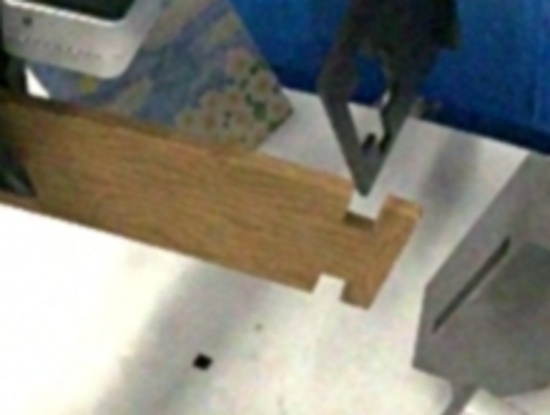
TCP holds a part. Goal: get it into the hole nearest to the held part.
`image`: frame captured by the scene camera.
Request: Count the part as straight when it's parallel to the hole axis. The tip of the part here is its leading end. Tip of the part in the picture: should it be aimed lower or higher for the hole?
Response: lower
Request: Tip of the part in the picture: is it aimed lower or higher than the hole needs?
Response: higher
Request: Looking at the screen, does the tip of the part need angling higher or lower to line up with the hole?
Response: Lower
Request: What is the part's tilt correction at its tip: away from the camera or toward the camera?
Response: The tip needs 3° away from the camera.
